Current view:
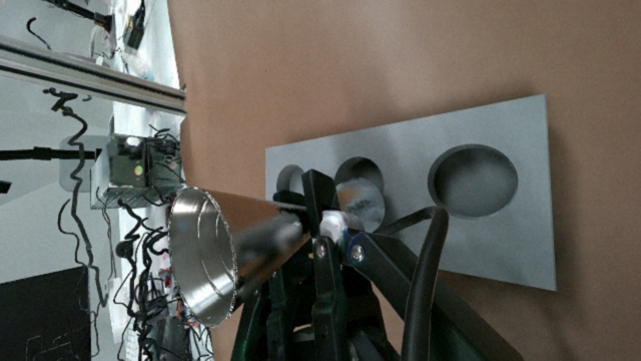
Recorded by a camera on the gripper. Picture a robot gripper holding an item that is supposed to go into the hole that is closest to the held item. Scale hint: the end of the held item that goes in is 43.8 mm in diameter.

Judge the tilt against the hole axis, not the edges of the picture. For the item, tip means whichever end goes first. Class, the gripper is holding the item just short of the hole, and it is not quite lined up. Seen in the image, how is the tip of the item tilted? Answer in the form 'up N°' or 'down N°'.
up 5°
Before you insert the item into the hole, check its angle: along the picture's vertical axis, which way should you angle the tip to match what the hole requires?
Down
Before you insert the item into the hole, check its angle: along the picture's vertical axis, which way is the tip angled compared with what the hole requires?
Up
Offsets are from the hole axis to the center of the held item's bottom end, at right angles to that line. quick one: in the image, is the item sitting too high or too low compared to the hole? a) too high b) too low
b
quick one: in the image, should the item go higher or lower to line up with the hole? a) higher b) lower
a
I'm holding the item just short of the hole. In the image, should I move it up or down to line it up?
up
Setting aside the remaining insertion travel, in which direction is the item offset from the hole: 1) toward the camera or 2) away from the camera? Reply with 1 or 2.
1
